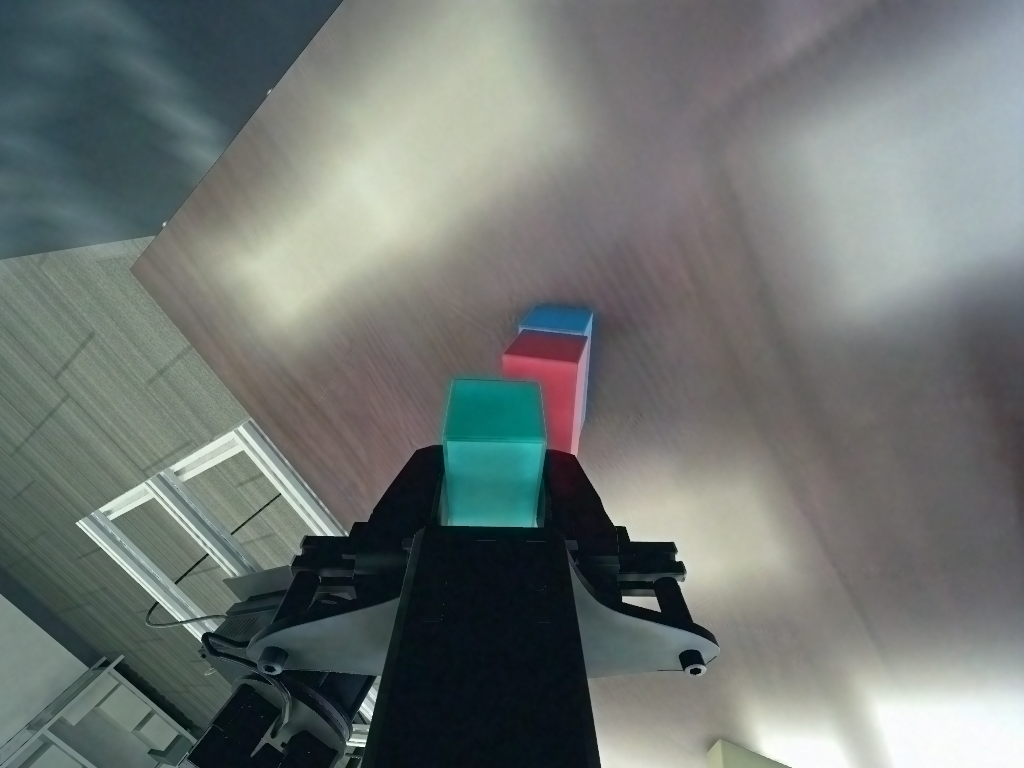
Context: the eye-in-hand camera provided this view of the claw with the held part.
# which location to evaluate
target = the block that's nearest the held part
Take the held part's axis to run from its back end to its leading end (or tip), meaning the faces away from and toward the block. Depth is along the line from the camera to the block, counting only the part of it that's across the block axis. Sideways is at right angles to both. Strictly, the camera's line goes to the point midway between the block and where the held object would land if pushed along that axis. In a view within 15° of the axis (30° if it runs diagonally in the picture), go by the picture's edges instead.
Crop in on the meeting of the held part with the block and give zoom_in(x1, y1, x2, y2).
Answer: zoom_in(360, 230, 680, 550)
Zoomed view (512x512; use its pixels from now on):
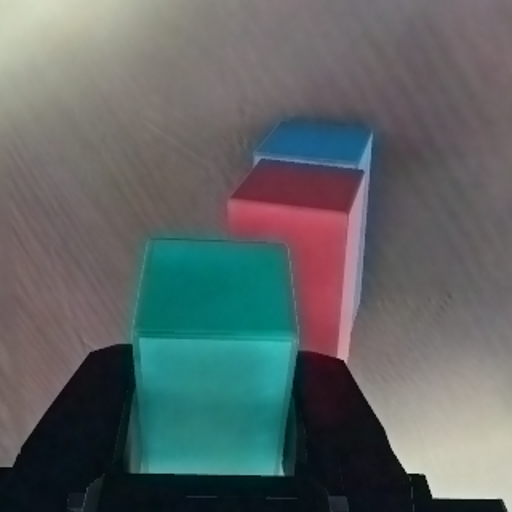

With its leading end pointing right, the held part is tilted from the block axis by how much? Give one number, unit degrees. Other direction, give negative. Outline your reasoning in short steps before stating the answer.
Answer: Leading end at (215, 337)
20 mm back along its center line: (213, 406)
If it were straight, that would be at (183, 391)
The difference has a component of 33.5 px right
At about 4.76 px/mm, that's 33.5 / 4.76 = 7.0 mm
Its back end leans asin(7.0 / 20) = 20° that way, so its leading end points left
Answer: -20

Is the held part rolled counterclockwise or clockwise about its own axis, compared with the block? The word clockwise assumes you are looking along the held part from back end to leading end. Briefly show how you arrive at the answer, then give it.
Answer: Across its leading end, its midline runs from (152, 335) to (278, 338)
Matched to the block, that would run from (152, 338) to (278, 336)
So it's rolled about 4° clockwise
Answer: Clockwise

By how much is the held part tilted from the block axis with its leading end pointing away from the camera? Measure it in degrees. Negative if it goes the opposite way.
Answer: -3

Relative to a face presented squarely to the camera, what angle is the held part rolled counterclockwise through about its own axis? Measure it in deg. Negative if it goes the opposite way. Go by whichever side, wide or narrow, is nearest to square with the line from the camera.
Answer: 0
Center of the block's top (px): (282, 314)
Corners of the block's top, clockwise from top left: (226, 196), (351, 214), (332, 419), (227, 396)
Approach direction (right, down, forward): [0.30, -0.45, 0.84]

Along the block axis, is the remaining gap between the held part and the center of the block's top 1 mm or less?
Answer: No
